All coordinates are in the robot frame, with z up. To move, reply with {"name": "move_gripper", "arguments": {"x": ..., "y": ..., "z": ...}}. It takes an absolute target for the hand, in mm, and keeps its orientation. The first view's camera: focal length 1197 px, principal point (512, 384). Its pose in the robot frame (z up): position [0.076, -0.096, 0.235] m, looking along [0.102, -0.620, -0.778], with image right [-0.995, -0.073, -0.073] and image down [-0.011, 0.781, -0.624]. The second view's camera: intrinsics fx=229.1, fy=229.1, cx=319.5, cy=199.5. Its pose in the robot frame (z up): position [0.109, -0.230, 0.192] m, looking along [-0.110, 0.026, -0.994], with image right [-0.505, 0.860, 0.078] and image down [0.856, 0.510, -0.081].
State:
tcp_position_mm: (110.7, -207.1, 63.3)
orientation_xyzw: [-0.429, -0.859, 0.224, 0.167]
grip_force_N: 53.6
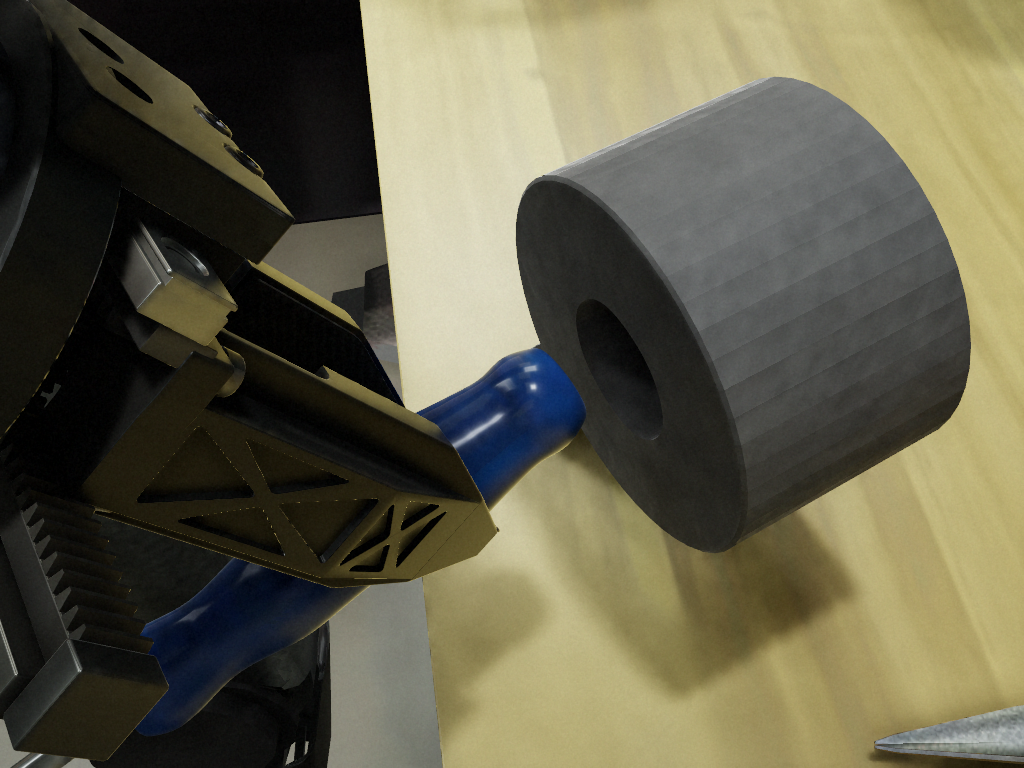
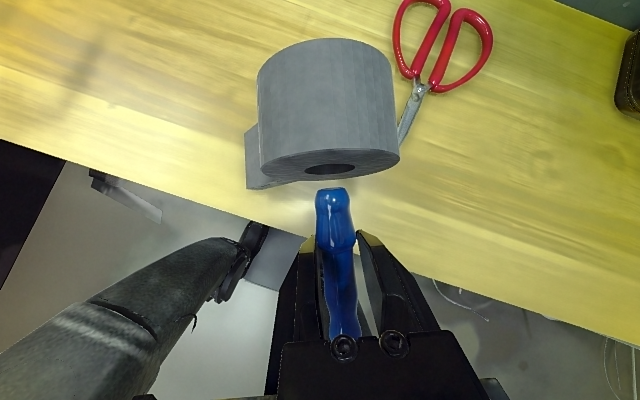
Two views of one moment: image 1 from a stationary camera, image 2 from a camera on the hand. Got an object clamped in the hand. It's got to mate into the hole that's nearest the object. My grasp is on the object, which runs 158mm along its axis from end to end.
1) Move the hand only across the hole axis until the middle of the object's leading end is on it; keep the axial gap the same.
{"name": "move_gripper", "arguments": {"x": 110.4, "y": -206.7, "z": 59.4}}
